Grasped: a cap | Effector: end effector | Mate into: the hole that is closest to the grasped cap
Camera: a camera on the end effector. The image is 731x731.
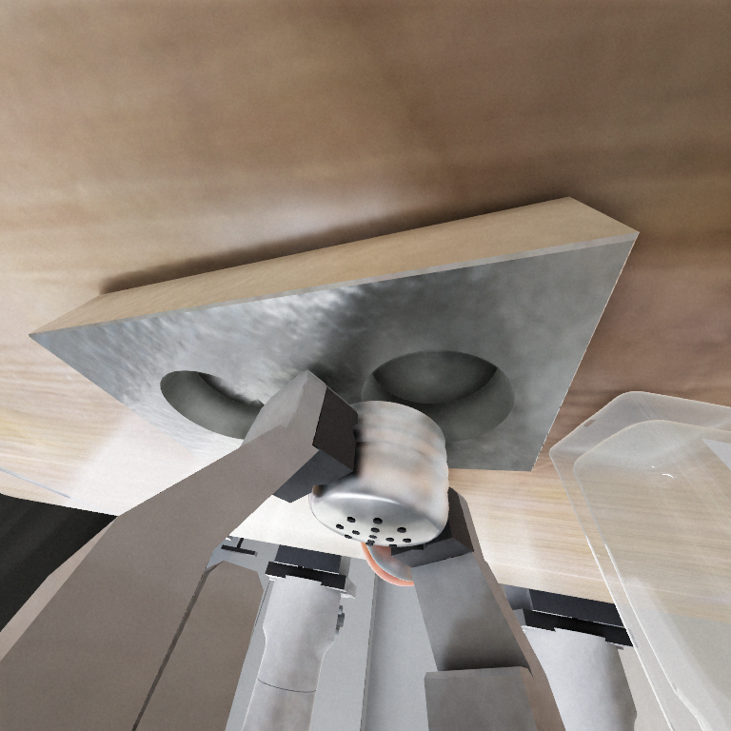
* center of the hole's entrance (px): (432, 405)
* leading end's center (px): (382, 442)
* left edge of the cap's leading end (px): (325, 437)
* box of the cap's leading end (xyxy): [324, 401, 445, 473]
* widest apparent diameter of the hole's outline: 153 px
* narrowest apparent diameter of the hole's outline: 92 px
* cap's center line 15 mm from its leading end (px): (376, 499)
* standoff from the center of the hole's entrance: 0.2 cm
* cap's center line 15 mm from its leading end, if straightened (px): (376, 501)
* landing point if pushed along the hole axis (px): (383, 435)
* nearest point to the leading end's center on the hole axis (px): (433, 413)
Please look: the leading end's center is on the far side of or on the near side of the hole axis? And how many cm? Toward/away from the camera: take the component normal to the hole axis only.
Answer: 1.5 cm to the far side
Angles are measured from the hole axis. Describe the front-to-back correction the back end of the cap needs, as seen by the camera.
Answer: Leaning away from the camera
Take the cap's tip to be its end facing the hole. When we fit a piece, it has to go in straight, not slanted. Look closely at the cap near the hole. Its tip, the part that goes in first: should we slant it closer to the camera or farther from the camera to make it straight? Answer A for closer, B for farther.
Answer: A
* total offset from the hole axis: 1.9 cm
